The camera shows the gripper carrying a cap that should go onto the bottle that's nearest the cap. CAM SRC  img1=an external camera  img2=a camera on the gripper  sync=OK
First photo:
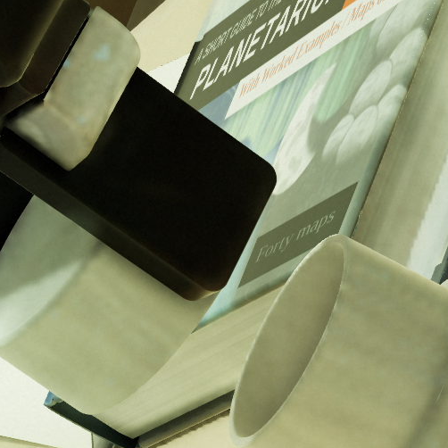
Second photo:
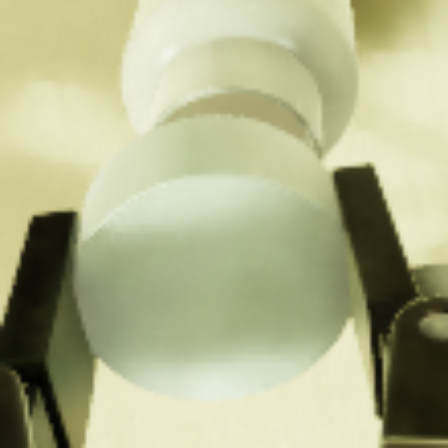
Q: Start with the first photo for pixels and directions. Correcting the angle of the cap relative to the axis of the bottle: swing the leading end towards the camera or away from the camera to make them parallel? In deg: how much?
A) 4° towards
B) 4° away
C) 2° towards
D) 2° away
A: A

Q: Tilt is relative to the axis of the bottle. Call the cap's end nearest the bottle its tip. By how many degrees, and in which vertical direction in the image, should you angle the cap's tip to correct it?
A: 7° up

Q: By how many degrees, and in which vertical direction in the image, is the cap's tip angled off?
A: 7° down

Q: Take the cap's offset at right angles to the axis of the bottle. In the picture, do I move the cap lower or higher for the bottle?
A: Move it higher in the picture.

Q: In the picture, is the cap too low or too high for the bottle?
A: It's too low in the picture.
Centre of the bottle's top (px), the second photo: (233, 163)
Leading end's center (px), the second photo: (214, 229)
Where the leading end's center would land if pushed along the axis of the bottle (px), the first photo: (281, 341)
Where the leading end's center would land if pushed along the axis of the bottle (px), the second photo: (222, 163)
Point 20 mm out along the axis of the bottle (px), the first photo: (166, 277)
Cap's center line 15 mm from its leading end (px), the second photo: (217, 284)
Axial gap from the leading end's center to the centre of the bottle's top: 18.7 mm

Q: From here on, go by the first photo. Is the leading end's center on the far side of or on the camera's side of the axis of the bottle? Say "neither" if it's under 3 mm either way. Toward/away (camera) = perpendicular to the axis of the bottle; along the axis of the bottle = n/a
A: neither

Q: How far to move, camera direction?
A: 2.0 mm toward the camera.
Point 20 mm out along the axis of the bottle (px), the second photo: (226, 233)
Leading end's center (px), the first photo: (168, 284)
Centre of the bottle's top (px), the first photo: (287, 338)

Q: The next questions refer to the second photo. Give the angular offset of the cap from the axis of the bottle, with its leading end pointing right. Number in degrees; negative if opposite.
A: -5

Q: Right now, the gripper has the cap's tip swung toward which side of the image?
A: Left

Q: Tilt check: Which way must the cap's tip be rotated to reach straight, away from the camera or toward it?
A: The tip must be rotated 7° toward the camera.

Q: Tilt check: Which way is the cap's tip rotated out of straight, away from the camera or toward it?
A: The tip is rotated 7° away from the camera.
